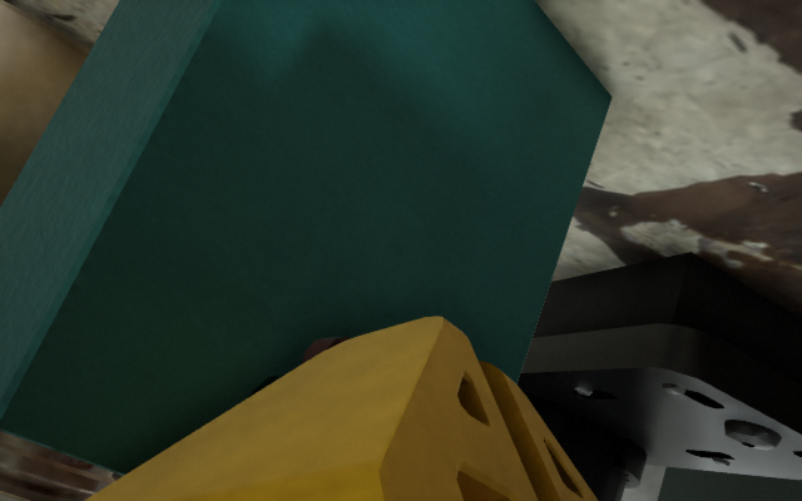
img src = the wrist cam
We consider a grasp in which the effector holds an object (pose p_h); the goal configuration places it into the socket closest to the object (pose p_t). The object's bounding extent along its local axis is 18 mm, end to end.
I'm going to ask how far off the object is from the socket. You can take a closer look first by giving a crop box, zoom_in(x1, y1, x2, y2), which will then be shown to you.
zoom_in(170, 201, 470, 501)
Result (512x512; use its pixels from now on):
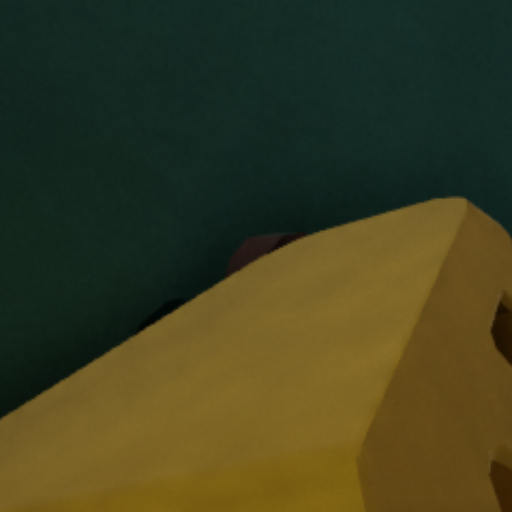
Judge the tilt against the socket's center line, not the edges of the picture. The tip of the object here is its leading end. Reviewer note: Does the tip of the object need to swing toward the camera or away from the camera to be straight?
The tip needs to swing 7° away from the camera.
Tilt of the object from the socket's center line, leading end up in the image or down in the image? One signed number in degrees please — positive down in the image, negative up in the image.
10
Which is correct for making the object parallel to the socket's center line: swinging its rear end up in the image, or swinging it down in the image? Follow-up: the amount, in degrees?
10 degrees down
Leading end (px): (264, 297)
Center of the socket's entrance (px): (184, 369)
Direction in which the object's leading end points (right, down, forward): [-0.80, 0.11, 0.59]
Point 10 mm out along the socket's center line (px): (278, 395)
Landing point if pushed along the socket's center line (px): (210, 286)
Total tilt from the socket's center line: 12 degrees
